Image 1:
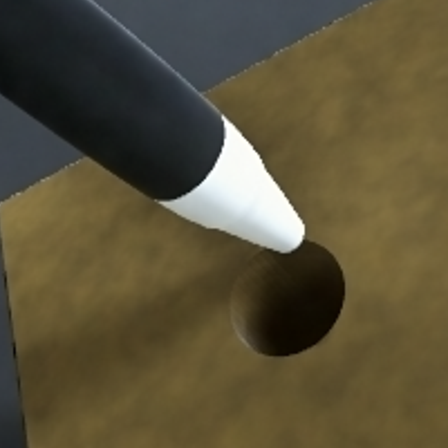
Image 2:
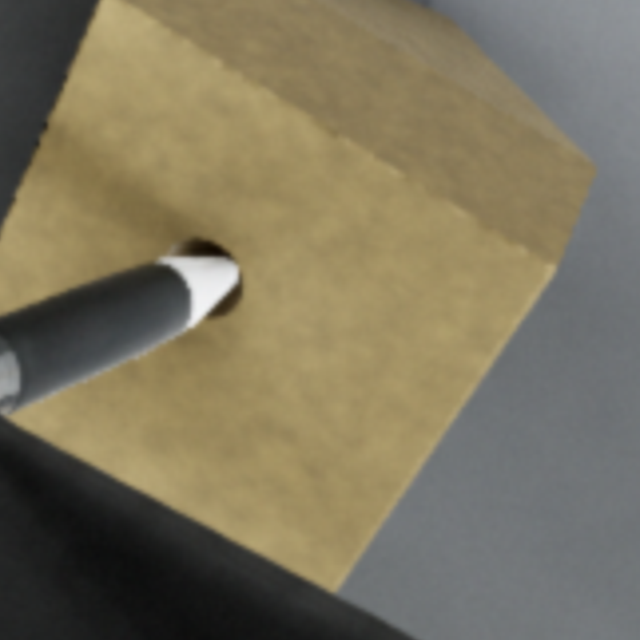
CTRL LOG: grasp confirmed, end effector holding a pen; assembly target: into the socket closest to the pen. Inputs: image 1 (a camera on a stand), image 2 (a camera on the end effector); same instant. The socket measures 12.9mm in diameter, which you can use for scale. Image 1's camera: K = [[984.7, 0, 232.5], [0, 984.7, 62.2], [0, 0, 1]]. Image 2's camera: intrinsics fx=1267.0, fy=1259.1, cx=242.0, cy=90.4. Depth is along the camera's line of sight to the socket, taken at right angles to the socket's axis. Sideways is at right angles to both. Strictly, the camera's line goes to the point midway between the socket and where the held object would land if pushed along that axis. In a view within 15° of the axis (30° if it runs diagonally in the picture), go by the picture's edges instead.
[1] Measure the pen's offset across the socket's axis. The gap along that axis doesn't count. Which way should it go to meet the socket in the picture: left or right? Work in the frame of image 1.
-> Left
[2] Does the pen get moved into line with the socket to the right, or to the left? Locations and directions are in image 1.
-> left
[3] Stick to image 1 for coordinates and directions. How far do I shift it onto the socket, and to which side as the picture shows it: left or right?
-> 4 mm to the left
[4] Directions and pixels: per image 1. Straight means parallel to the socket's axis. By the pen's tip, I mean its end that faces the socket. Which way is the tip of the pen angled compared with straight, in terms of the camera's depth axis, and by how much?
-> Toward the camera, 9.4°
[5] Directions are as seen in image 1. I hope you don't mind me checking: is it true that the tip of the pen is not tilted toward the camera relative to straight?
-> No
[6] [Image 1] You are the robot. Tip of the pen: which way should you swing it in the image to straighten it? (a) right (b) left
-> b
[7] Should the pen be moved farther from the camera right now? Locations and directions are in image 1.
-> No
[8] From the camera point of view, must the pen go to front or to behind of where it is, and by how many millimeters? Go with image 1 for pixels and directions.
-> To front, 4 mm
